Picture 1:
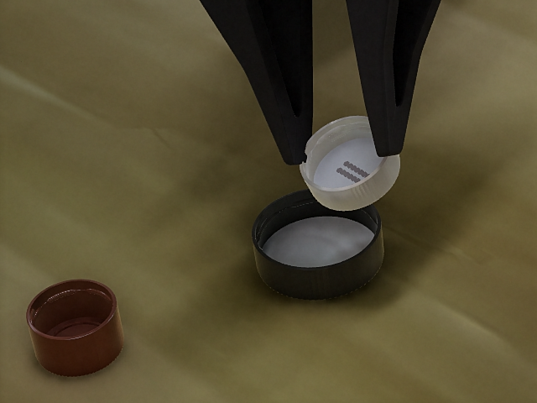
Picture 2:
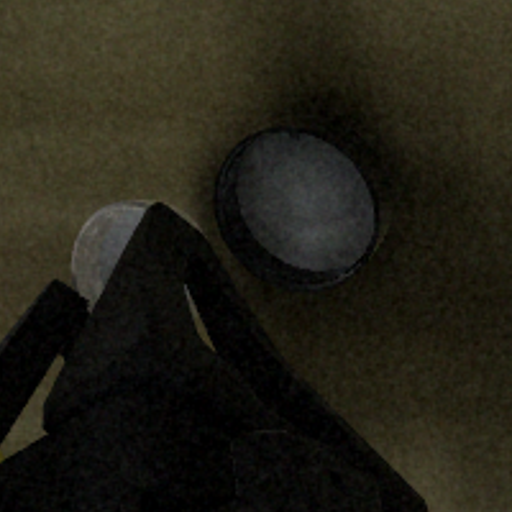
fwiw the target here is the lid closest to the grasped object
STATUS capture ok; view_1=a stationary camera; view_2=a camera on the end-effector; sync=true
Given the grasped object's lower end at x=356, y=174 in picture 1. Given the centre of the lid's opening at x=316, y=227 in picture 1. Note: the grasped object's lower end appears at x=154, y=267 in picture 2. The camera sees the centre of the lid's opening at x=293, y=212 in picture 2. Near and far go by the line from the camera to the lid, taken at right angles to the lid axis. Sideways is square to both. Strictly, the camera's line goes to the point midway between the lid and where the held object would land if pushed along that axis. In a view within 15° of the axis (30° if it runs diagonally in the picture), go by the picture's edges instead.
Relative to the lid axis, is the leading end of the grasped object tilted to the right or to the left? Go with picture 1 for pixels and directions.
Right

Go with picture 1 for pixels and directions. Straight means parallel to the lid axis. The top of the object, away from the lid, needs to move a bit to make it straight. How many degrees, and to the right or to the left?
15° to the right

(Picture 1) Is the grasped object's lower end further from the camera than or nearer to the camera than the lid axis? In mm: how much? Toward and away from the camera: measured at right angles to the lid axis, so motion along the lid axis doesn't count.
Nearer, 15 mm

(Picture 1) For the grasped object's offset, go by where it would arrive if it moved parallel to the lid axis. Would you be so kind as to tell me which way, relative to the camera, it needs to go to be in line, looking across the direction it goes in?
Away from the camera

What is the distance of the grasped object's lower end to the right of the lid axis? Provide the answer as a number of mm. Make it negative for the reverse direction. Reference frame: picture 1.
15

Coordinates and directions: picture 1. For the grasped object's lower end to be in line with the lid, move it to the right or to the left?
Left

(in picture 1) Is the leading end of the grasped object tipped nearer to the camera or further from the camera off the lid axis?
Further
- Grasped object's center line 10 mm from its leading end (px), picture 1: x=345, y=154
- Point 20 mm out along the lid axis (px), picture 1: x=309, y=179
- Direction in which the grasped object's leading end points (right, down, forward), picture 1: [0.36, 0.61, 0.71]
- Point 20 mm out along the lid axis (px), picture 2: x=261, y=242
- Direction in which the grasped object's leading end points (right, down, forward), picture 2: [0.46, 0.14, 0.88]
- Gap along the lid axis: 32 mm
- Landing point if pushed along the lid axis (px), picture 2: x=215, y=219
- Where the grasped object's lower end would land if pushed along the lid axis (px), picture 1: x=364, y=251
